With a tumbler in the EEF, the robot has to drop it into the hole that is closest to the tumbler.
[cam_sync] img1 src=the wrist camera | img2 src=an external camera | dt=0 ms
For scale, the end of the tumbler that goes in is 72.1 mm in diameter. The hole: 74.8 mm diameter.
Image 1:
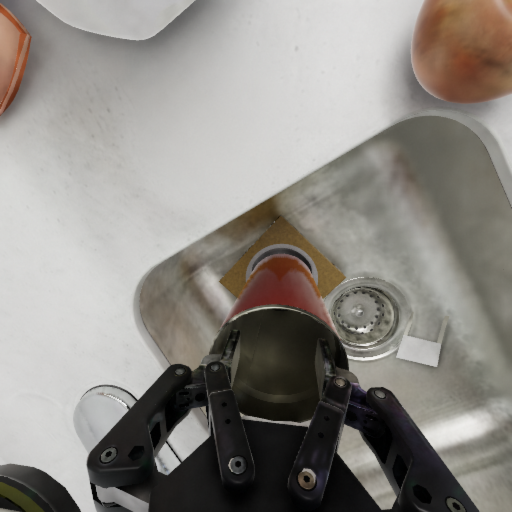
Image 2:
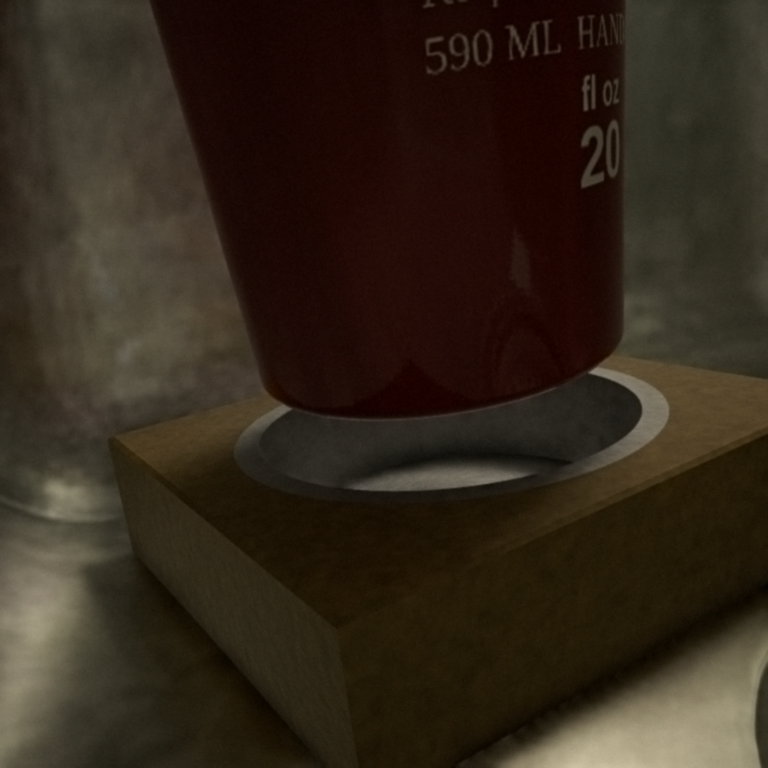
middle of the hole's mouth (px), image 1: [281, 279]
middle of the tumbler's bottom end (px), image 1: [281, 282]
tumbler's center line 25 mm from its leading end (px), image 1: [280, 292]
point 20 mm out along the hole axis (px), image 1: [281, 284]
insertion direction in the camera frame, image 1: [0.10, -0.21, 0.97]
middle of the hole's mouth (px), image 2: [445, 415]
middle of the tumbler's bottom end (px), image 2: [439, 353]
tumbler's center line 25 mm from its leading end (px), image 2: [420, 225]
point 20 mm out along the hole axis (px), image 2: [434, 317]
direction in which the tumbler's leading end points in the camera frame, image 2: [0.16, 0.93, 0.33]
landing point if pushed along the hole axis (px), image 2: [446, 415]
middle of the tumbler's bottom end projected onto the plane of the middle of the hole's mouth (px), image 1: [281, 279]
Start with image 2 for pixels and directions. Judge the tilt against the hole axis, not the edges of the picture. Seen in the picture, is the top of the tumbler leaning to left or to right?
left
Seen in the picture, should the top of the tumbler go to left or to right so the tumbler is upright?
right
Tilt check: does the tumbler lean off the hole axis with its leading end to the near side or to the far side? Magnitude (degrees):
4.3° to the far side
